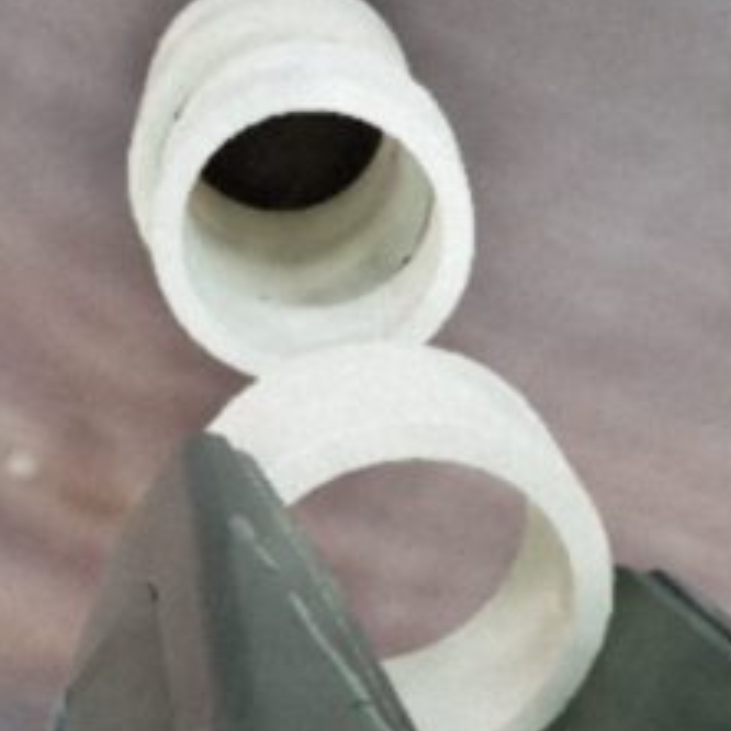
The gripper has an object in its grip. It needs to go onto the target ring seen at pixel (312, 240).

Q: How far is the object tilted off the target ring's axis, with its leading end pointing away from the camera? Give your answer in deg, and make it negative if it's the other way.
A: 1

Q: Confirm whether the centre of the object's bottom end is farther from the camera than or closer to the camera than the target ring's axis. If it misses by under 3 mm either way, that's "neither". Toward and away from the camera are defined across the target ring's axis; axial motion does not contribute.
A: Farther

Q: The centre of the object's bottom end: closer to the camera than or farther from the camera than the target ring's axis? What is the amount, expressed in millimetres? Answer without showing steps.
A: 5.8 mm farther
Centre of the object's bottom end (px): (369, 525)
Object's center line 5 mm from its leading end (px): (385, 571)
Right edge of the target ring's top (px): (476, 230)
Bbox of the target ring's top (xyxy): [150, 77, 475, 389]
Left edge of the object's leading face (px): (170, 550)
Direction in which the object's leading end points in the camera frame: [-0.15, -0.48, 0.86]
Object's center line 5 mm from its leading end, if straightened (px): (372, 573)
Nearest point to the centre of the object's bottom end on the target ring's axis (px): (319, 429)
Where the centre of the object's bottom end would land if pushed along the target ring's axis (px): (352, 321)
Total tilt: 8°
